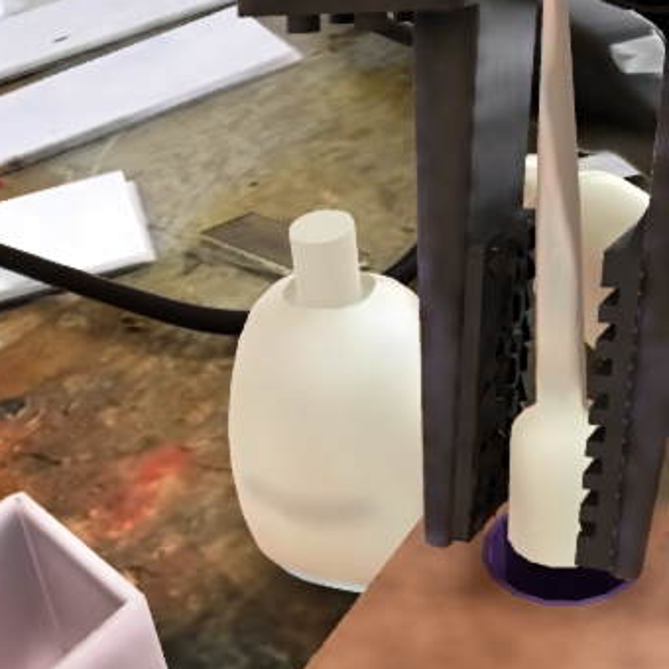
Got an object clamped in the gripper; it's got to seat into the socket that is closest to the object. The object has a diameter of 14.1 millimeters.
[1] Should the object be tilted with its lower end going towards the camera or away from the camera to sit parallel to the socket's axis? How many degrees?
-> away, 5 degrees

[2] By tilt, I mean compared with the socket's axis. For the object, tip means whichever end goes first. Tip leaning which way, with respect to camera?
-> Toward the camera.

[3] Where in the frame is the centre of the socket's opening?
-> [563, 549]

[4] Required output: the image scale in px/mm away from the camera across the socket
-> 5.2

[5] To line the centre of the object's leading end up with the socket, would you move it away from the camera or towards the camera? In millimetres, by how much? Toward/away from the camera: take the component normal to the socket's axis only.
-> 0 mm

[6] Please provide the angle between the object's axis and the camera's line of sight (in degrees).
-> 51 degrees

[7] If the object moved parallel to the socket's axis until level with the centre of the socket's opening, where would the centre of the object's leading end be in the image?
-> [564, 549]

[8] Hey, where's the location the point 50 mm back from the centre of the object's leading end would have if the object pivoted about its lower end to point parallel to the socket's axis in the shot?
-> [561, 206]

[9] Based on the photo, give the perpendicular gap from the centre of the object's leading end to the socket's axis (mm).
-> 0 mm
